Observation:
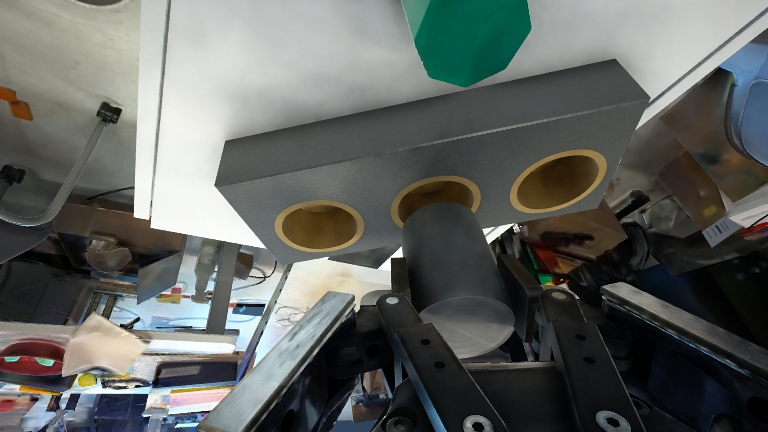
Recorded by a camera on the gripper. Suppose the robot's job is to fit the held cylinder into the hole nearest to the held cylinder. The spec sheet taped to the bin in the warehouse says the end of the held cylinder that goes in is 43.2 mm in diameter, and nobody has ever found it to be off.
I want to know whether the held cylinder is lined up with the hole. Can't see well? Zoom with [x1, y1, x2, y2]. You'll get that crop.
[260, 90, 560, 390]
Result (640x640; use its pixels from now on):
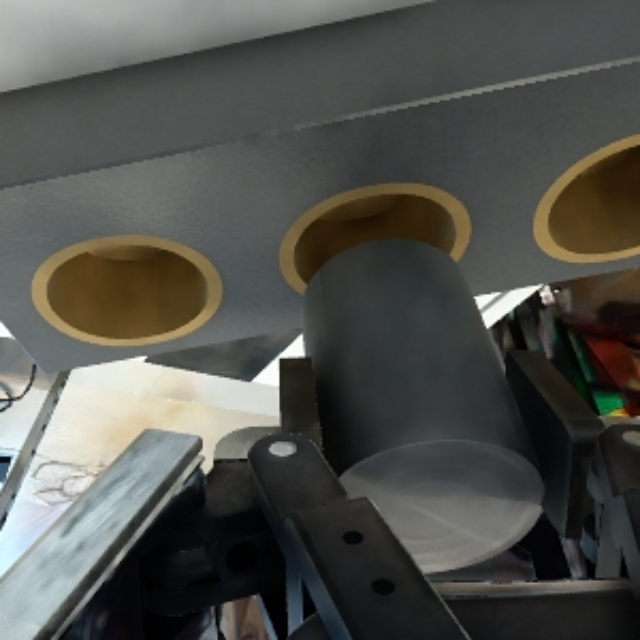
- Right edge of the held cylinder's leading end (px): [469, 286]
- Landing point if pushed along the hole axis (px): [371, 249]
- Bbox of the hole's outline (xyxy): [293, 193, 455, 297]
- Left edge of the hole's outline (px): [294, 269]

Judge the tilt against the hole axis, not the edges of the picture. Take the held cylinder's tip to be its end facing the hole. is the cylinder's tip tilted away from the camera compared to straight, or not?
yes

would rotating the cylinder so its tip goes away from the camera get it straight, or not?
no
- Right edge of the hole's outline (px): [457, 230]

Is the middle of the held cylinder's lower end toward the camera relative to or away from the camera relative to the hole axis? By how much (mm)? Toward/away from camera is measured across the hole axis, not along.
Toward, 1 mm
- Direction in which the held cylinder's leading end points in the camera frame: [-0.02, -0.61, 0.80]
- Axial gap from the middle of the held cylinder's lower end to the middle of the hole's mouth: 18 mm

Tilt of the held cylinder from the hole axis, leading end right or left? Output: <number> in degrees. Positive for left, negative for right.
0

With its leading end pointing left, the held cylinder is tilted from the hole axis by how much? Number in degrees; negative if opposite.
0
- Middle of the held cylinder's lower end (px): [384, 305]
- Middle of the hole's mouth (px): [374, 250]
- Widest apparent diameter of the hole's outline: 165 px
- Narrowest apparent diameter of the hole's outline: 98 px

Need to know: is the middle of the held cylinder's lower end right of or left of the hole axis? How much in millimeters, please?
Left, 1 mm
